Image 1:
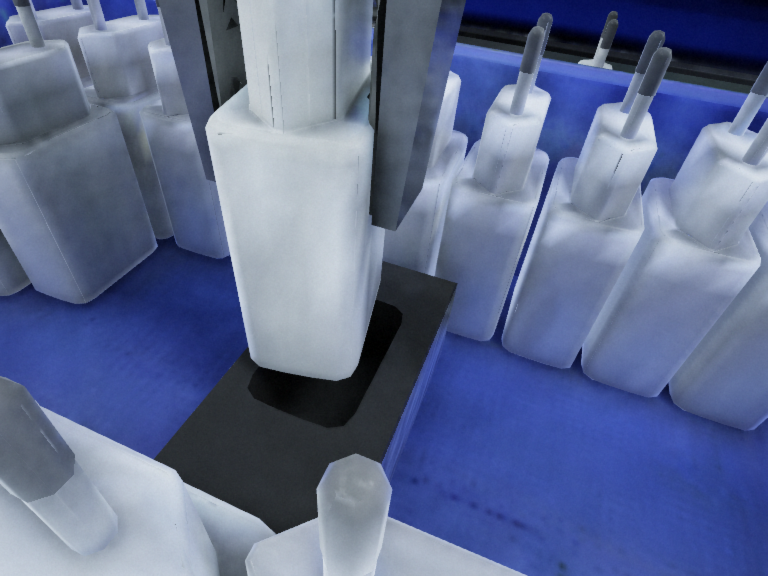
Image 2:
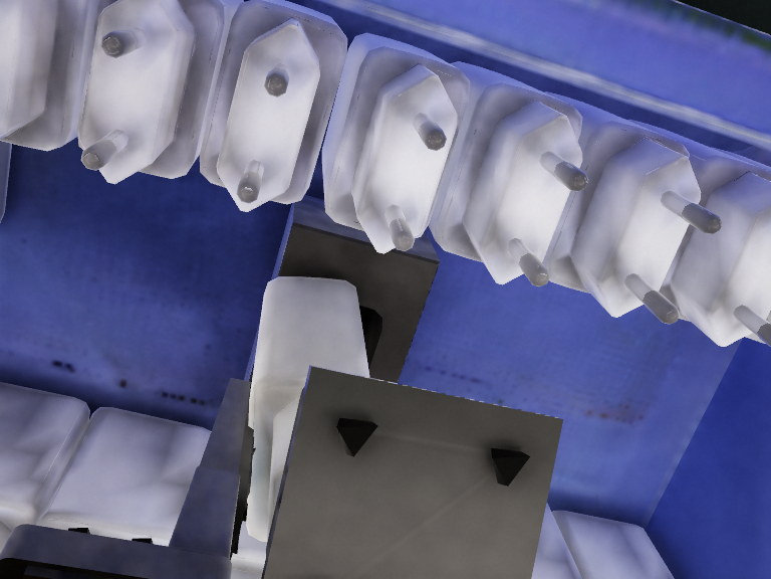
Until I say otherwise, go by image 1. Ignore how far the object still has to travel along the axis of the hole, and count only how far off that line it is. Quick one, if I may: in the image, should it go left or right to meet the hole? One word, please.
right
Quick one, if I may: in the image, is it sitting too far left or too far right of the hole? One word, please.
left
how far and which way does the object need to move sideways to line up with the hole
2 mm right
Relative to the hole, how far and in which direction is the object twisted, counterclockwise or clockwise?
It's twisted 12° counterclockwise.
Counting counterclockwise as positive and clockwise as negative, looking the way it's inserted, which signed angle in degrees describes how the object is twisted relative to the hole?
12°
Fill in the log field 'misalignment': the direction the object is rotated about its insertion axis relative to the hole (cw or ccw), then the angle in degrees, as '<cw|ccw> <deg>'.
ccw 12
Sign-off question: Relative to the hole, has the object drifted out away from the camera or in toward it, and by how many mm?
Out away from the camera, 9 mm
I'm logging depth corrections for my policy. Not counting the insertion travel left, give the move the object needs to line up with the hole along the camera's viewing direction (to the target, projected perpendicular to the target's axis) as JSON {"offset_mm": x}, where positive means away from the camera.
{"offset_mm": -9}
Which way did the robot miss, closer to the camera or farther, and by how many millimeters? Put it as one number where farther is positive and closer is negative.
+9 mm
